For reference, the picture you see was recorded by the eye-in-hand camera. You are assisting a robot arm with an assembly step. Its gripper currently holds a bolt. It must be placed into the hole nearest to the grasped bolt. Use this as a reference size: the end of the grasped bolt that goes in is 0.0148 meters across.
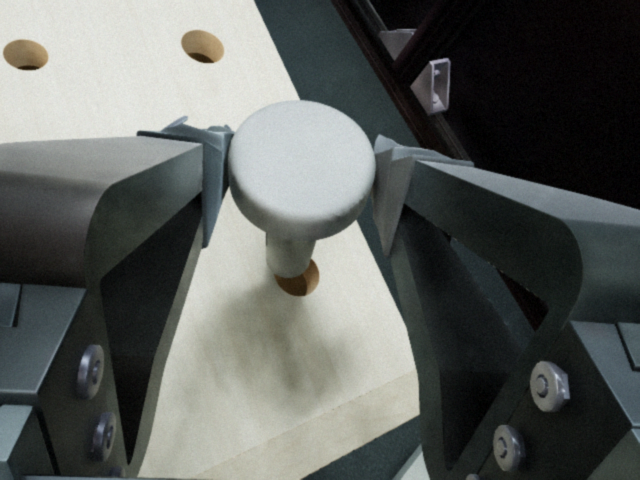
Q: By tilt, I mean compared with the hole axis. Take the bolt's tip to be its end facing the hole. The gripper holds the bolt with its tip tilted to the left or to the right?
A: The tip is tilted to the right.
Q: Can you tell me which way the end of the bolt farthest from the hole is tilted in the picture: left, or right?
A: Left
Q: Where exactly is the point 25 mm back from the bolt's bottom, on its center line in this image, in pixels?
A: [293, 219]
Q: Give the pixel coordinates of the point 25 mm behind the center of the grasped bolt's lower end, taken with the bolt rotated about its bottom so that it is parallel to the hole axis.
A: [315, 225]
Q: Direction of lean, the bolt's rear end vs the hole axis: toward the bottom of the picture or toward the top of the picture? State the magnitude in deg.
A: up, 2°
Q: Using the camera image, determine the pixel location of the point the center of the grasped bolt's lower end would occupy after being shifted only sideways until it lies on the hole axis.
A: [299, 271]
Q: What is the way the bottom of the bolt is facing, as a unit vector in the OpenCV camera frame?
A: [-0.12, 0.46, 0.88]
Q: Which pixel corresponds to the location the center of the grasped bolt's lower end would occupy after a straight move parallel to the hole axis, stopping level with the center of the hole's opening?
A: [285, 260]
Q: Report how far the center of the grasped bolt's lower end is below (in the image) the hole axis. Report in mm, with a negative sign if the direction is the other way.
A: -4
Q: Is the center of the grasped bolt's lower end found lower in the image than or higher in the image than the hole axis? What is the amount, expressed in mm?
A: higher, 4 mm
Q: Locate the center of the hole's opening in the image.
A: [297, 273]
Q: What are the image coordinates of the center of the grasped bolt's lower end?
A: [287, 257]
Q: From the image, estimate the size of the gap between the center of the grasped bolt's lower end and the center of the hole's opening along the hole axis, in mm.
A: 2 mm
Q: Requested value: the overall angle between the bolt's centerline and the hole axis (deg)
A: 14°
